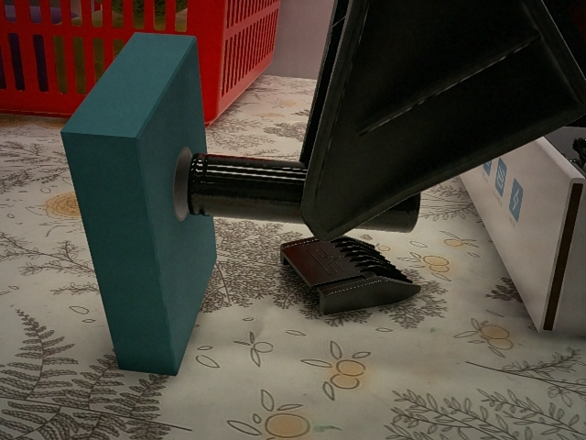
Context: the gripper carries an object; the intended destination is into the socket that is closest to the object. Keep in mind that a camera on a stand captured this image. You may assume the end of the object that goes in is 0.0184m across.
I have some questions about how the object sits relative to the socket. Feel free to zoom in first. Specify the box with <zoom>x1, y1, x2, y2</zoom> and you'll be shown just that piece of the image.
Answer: <zoom>130, 70, 330, 270</zoom>
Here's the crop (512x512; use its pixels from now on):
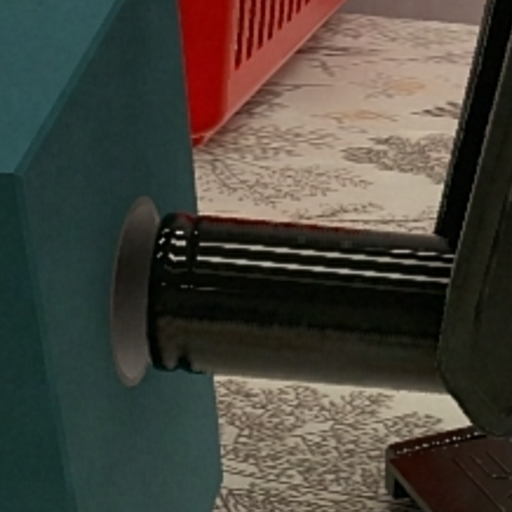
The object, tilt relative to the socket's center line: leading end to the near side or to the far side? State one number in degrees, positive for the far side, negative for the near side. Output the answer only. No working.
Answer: -9
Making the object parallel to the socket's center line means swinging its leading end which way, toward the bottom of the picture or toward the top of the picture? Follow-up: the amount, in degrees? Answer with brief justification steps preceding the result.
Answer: Leading end at x=155, y=290
30 mm back along its center line: x=415, y=313
If it were straight, that would be at x=413, y=312
The difference has a component of 0.6 px toward the bottom of the picture
At about 8.72 px/mm, that's 0.6 / 8.72 = 0.1 mm
Its back end leans asin(0.1 / 30) = 0° that way
So: 0 degrees
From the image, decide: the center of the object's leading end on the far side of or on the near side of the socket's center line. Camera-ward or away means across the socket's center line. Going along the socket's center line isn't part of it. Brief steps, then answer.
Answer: Leading end at x=155, y=290, socket at x=138, y=291
Gap along the axis ≈ 3.9 mm
Pushed straight in, it lands at x=122, y=287
Its miss has a component of 16.0 px to the near side
Scale that way ≈ 2.35 px/mm
Offset = 16.0 / 2.35 = 6.8 mm
So: Near side
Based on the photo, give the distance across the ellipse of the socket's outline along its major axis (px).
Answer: 172 px
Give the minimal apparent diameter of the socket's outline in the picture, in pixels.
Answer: 46 px
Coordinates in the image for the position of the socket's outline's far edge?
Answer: x=160, y=293
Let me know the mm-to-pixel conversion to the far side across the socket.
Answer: 2.3
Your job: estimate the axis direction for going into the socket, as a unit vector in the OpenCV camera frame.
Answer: [-0.99, -0.09, 0.11]
